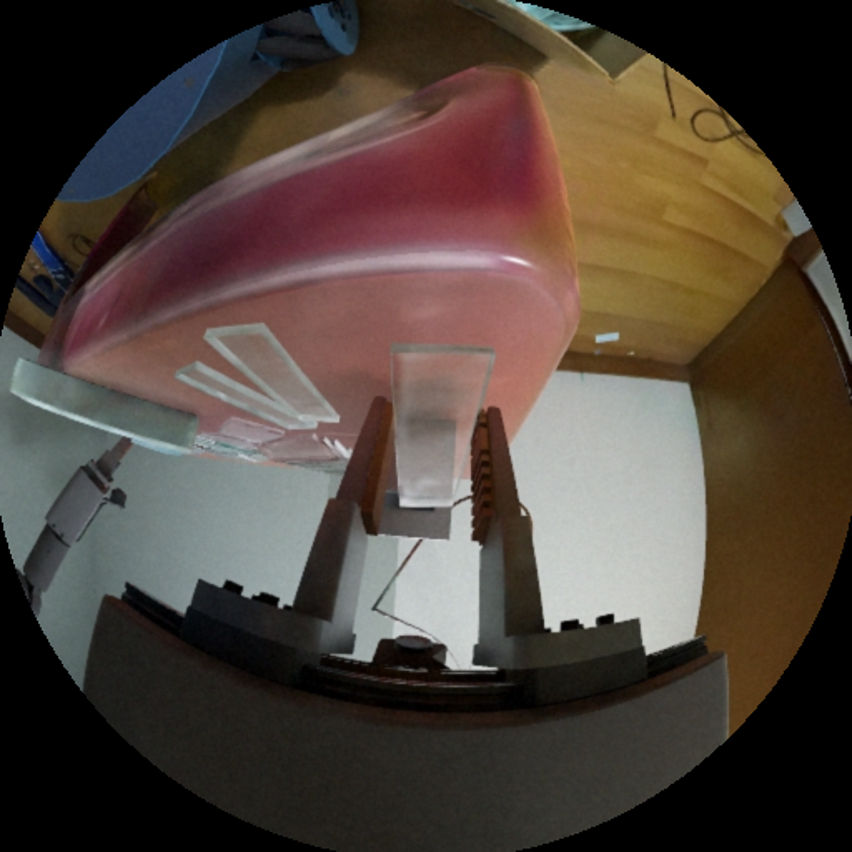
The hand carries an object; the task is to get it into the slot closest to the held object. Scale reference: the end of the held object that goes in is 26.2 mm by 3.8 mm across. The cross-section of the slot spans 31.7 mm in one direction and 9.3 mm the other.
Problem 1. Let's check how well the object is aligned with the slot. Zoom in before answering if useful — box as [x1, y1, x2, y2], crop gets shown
[250, 350, 570, 670]
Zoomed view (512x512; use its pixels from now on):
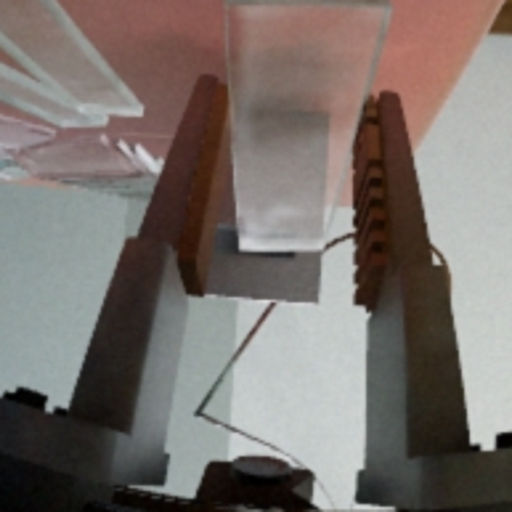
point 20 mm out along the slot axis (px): (240, 237)

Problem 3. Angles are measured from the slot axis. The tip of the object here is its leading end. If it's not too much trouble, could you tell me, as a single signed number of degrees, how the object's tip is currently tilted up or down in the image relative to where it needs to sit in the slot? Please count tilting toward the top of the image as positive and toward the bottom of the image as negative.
-22°
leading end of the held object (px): (281, 245)

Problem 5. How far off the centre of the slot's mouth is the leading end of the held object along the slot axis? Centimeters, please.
Hard to tell from nearly end-on: probably 0.00 to 1.10 cm. A look from the side would settle it.
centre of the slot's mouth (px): (246, 240)

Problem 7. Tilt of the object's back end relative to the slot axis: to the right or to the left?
right

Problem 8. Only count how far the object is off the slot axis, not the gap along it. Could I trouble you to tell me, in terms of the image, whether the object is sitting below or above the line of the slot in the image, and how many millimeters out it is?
Below, 1.6 mm

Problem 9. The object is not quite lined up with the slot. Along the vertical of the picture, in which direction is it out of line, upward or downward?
Downward

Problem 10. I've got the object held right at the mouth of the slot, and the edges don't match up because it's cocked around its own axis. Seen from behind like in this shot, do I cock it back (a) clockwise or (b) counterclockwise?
a

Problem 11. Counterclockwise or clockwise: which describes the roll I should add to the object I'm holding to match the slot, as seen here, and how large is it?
Clockwise, 5°.
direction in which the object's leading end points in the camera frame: [-0.04, 0.62, 0.78]
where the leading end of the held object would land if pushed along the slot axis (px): (281, 245)

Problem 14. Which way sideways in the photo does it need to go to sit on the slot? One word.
left
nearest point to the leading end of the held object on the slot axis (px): (245, 240)

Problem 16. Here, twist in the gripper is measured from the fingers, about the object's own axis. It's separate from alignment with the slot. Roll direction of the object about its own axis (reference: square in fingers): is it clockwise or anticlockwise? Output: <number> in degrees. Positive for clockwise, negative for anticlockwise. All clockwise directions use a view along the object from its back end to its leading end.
-6
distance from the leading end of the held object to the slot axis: 1.13 cm
